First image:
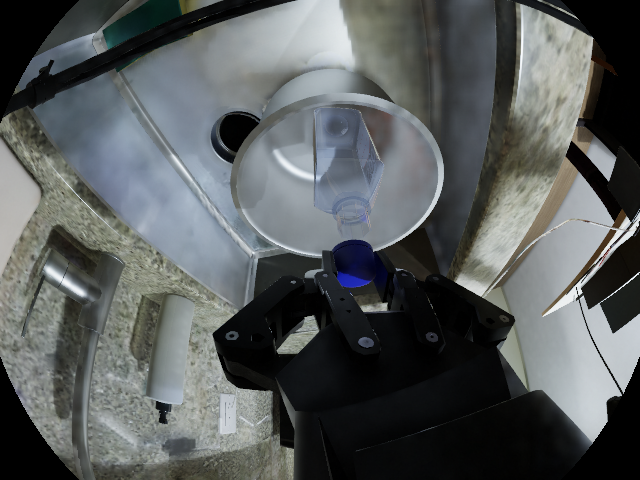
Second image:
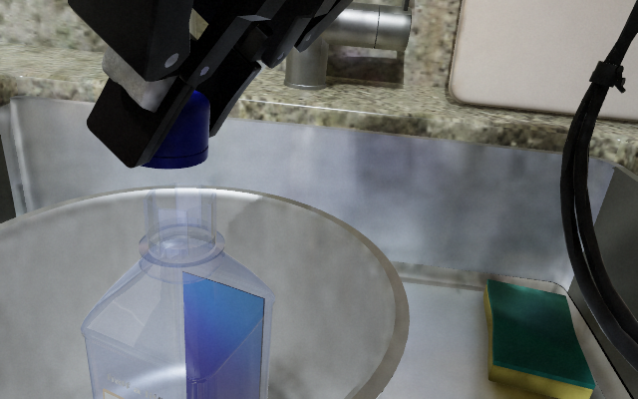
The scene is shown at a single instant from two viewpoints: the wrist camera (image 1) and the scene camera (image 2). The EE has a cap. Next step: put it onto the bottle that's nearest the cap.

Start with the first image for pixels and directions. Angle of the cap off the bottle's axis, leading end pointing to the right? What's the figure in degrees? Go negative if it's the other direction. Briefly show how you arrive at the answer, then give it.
Leading end at (352, 253)
20 mm back along its center line: (354, 276)
If it were straight, that would be at (355, 276)
The difference has a component of 0.0 px to the left
At about 1.43 px/mm, that's 0.0 / 1.43 = 0.0 mm
Its rear end leans asin(0.0 / 20) = 0° that way
=> 0
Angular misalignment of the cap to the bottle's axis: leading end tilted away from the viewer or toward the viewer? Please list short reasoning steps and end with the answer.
If it were straight, the cap would be seen about 57° from end-on
It's seen about 53° from end-on
Its rear end leans 57 - 53 = 4° toward the viewer, so its leading end points away from the viewer
=> away
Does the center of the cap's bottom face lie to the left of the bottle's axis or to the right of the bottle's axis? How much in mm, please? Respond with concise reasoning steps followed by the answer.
Leading end at (352, 253), bottle at (355, 230)
Gap along the axis ≈ 14.4 mm
Pushed straight on, it lands at (349, 237)
Its miss has a component of 6.0 px to the left
Scale that way ≈ 1.3 px/mm
Offset = 6.0 / 1.3 = 4.6 mm
=> left, 4.6 mm
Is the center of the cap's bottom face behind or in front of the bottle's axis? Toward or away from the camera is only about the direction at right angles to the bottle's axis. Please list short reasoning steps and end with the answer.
The first image: leading end at (352, 253), bottle at (355, 230)
The second image: leading end at (163, 152), bottle at (180, 195)
Let g be the gap along the axis, d the offset away from the first image's camera, and s the offset to the right in the first image
s ≈ -4.7 mm
In the first image it looks 16.1 mm out along the axis: 0.79 g + 0.62 d + 0.01 s = 16.1
In the second image it looks -5.4 mm across the axis (right is positive): -0.92 d - 0.4 s = -5.4
Solving: g = 14.2 mm, d = 7.9 mm
=> behind
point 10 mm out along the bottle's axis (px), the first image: (356, 241)
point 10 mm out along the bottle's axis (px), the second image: (179, 170)
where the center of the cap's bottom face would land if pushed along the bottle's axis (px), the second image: (165, 188)
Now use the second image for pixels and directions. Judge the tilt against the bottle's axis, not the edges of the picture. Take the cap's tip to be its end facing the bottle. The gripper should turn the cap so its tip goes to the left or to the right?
So the tip goes to the right.
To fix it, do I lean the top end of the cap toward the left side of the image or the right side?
Left side
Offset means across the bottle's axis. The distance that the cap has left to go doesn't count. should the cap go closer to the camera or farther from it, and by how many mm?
closer to the camera, 7.5 mm
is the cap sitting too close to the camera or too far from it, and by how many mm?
too far from the camera, 7.5 mm
